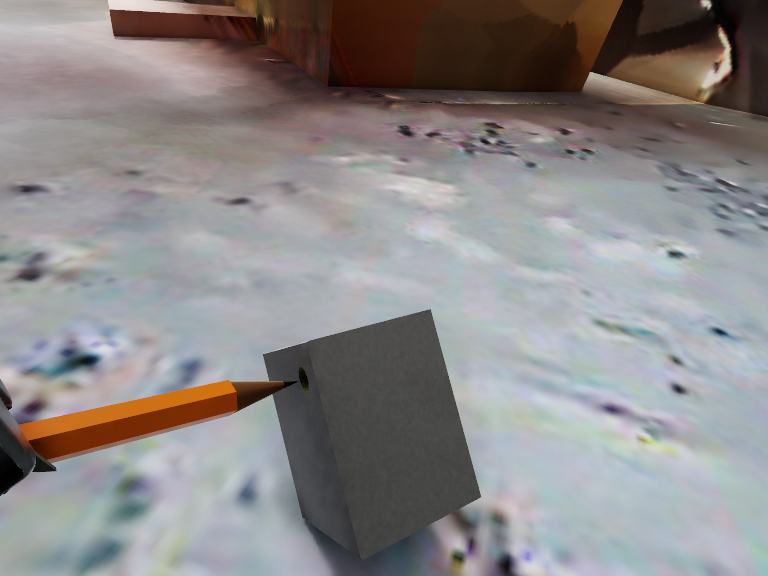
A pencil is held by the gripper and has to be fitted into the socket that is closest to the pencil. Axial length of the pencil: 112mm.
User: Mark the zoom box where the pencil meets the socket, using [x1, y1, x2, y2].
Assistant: [170, 290, 360, 480]
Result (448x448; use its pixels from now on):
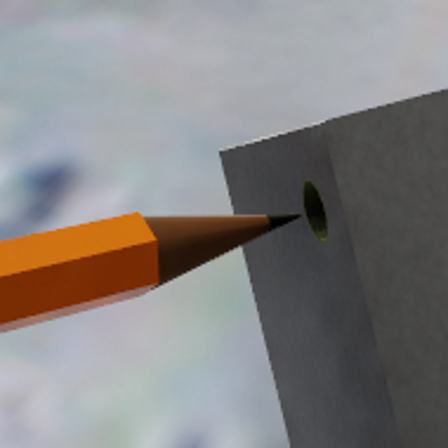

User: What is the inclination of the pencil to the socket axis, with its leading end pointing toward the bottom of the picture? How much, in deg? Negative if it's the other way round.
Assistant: 2.8
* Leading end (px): (300, 215)

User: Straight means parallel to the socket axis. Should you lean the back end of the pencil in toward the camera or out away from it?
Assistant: away
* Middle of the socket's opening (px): (314, 211)

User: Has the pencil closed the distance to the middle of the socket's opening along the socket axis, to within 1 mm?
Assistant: Yes
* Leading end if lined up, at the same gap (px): (313, 211)
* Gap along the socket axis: 0.1 mm

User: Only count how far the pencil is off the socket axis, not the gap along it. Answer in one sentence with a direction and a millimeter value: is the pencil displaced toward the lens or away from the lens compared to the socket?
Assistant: It is displaced 4.6 mm away from the lens.

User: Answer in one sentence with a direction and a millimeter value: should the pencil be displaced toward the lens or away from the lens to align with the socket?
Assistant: It should be displaced 4.6 mm toward the lens.
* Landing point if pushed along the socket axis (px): (301, 215)
